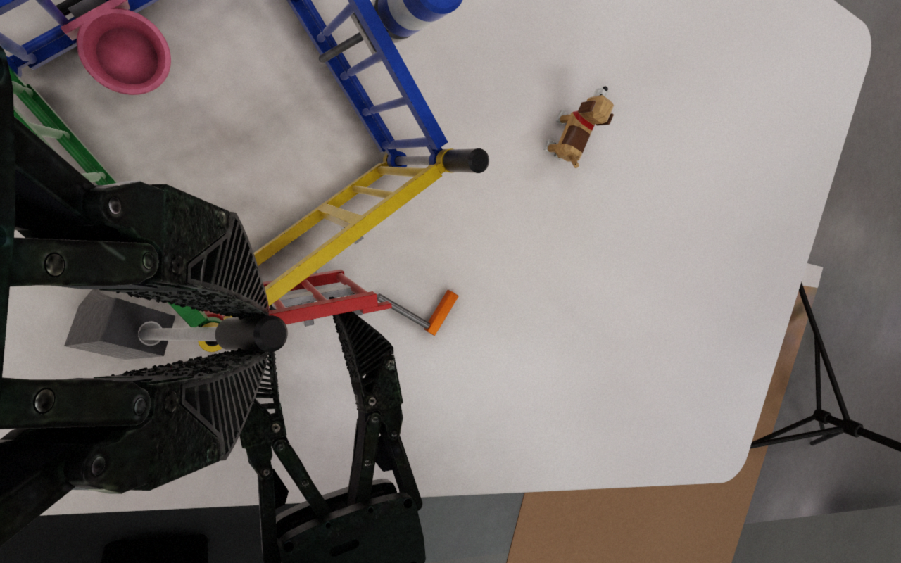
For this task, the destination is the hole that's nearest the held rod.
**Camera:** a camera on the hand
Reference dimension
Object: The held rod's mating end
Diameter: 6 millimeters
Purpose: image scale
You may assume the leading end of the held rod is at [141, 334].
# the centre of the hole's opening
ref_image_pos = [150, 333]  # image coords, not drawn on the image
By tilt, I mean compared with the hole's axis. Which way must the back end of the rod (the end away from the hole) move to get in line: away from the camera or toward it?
Away from the camera
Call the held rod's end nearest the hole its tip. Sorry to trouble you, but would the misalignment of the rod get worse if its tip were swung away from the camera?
Yes
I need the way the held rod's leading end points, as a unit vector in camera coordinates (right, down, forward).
[-0.73, 0.07, 0.68]
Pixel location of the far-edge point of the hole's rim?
[161, 331]
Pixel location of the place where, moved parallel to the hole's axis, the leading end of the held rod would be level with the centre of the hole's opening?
[140, 334]
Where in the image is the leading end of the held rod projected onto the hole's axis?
[151, 333]
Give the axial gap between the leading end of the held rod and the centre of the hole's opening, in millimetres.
0.9 mm
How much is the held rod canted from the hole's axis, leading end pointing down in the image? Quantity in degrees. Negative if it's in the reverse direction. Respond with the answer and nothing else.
-2.4
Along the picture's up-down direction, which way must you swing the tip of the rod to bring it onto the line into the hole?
Downward
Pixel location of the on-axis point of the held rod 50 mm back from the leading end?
[175, 334]
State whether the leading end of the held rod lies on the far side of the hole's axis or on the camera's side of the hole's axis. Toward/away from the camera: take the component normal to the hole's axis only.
camera's side
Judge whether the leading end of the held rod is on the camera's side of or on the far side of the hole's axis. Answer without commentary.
camera's side
